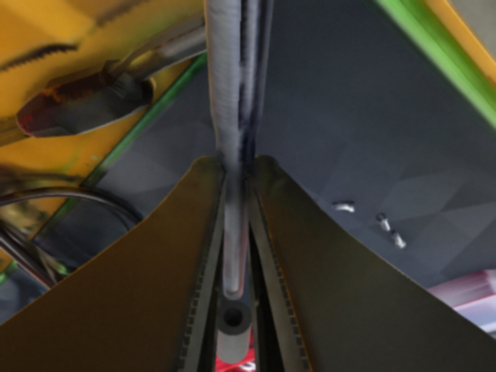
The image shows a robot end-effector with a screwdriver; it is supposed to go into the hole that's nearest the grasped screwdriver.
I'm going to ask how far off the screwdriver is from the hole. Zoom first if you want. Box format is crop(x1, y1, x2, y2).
crop(180, 230, 310, 360)
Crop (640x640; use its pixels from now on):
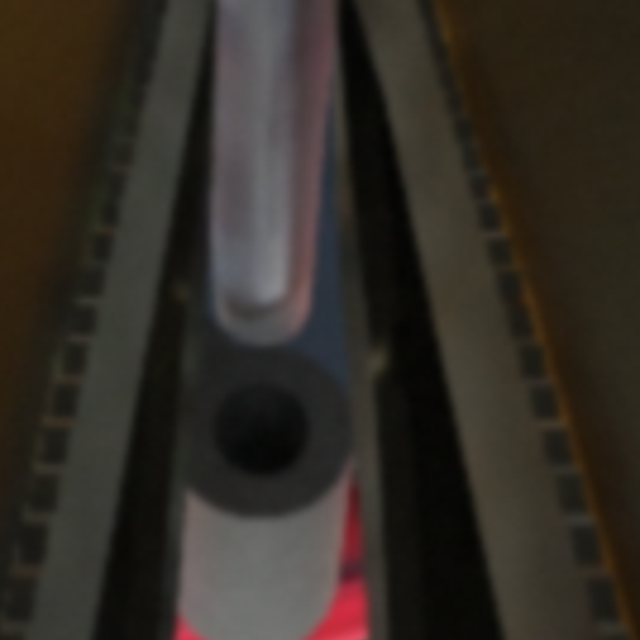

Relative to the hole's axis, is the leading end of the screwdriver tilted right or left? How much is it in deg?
1° right

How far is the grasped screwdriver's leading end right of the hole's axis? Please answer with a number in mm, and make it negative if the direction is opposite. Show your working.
Leading end at (262, 299), hole at (261, 428)
Gap along the axis ≈ 21.4 mm
Pushed straight in, it lands at (256, 424)
Its miss has a component of 5.3 px left
Scale that way ≈ 12.18 px/mm
Offset = 5.3 / 12.18 = 0.4 mm
Answer: -0.4

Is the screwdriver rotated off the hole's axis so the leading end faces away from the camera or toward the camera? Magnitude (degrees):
12° away
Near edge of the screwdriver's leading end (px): (259, 347)
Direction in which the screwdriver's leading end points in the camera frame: [-0.03, 0.48, 0.87]
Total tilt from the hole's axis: 12°
